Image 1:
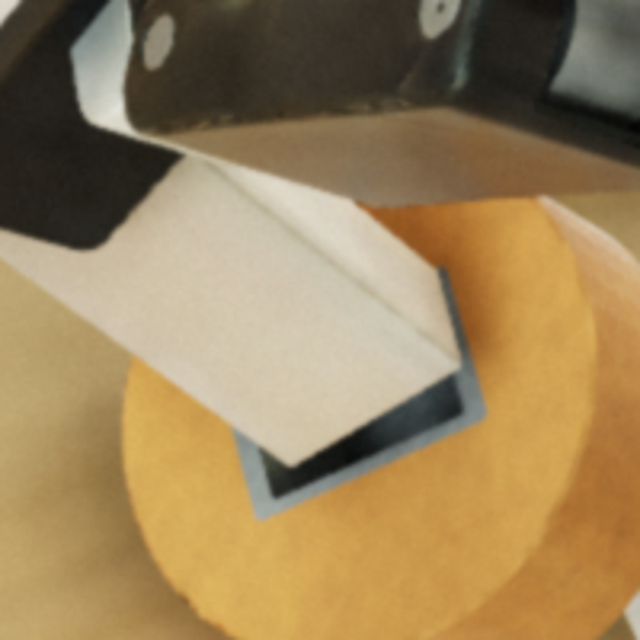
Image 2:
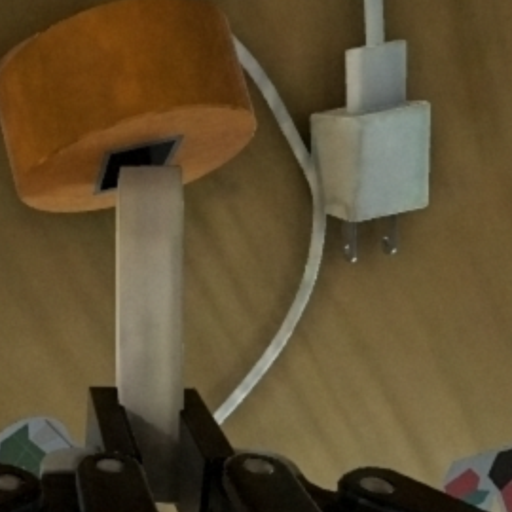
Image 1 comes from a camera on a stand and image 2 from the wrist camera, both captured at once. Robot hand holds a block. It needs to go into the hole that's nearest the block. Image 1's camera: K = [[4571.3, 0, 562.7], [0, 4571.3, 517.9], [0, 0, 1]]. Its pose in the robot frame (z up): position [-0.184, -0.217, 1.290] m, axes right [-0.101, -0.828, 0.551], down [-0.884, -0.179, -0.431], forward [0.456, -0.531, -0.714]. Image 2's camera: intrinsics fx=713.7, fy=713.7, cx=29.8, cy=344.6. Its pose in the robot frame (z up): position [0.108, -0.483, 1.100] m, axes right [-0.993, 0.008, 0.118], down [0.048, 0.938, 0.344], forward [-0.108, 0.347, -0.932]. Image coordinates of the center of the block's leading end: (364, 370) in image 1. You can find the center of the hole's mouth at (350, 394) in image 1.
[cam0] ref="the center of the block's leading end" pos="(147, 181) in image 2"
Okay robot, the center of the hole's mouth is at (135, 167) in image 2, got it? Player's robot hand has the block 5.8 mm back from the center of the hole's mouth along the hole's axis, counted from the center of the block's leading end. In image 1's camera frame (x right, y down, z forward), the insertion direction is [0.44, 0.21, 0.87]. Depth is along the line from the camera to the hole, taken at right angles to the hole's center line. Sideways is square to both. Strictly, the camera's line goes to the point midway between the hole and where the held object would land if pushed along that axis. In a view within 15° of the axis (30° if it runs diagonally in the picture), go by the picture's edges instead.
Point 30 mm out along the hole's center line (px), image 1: (213, 326)
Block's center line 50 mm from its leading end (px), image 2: (147, 389)
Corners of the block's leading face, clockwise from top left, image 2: (119, 165), (183, 164), (171, 195), (115, 195)
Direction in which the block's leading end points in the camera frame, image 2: [0.01, -1.00, 0.08]
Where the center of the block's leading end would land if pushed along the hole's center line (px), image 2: (141, 158)
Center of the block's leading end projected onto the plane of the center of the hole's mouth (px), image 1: (389, 382)
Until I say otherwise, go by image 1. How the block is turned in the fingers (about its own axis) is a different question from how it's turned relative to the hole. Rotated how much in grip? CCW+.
+6°
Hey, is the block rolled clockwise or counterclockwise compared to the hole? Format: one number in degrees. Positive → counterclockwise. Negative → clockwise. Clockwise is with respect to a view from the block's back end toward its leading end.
+5
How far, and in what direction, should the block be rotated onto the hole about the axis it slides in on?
5 degrees clockwise
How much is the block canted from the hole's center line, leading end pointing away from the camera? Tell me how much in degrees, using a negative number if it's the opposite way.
-12
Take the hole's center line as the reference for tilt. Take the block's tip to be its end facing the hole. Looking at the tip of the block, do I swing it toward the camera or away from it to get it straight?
Away
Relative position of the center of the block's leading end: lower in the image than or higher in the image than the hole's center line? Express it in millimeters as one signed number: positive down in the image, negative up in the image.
-3
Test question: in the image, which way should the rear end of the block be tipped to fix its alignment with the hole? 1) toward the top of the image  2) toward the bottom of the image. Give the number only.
2
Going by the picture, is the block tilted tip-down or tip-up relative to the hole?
tip-down
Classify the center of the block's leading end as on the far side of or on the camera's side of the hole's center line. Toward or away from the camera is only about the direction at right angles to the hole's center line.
Camera's side
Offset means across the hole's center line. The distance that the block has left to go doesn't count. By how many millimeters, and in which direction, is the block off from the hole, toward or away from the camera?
4 mm toward the camera
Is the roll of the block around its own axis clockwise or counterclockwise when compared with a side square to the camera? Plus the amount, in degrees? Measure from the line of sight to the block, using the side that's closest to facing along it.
Clockwise, 29°
